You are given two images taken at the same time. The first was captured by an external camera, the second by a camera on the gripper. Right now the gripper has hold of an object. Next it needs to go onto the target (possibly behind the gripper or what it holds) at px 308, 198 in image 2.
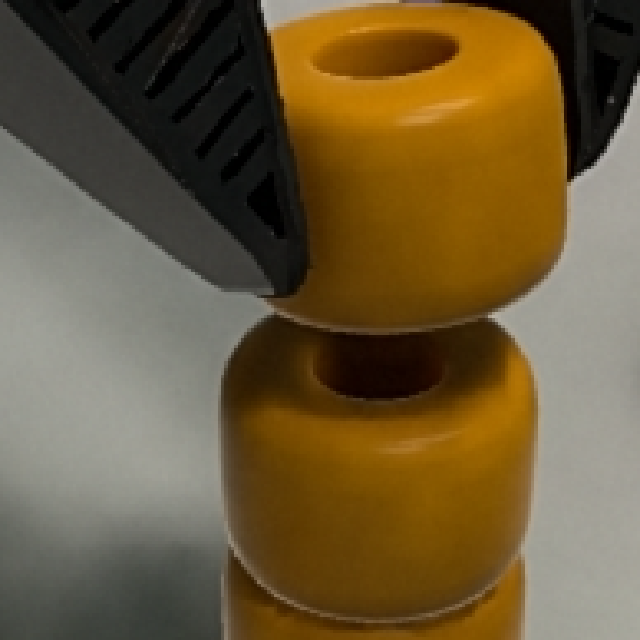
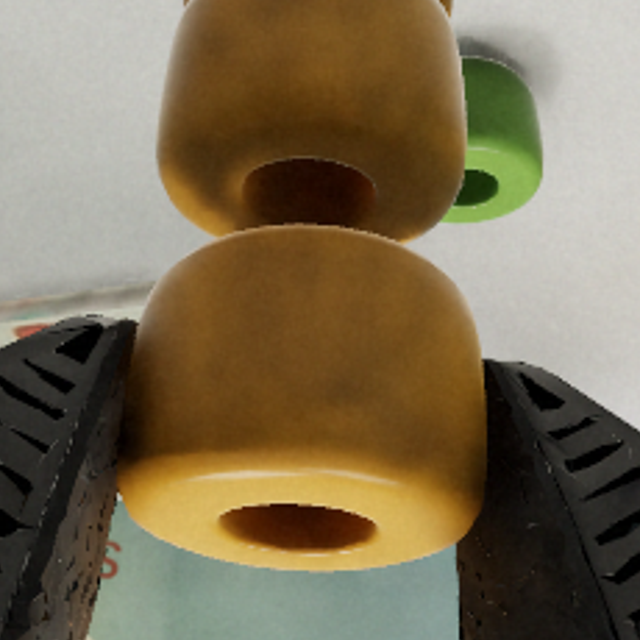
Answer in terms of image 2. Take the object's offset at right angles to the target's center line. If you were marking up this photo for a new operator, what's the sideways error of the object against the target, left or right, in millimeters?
Right, 1 mm
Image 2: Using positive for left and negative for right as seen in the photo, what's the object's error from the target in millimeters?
-1 mm
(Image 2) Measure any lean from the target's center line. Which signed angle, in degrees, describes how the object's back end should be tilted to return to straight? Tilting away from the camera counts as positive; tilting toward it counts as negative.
+8°
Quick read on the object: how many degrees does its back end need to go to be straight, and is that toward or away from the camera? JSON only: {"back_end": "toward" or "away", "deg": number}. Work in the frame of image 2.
{"back_end": "away", "deg": 8}
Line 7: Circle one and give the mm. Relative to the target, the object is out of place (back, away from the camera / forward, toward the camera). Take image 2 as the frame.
Back, away from the camera, 2 mm
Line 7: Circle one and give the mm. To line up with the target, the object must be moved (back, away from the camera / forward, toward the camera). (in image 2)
Forward, toward the camera, 2 mm
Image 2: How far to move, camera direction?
2 mm toward the camera.
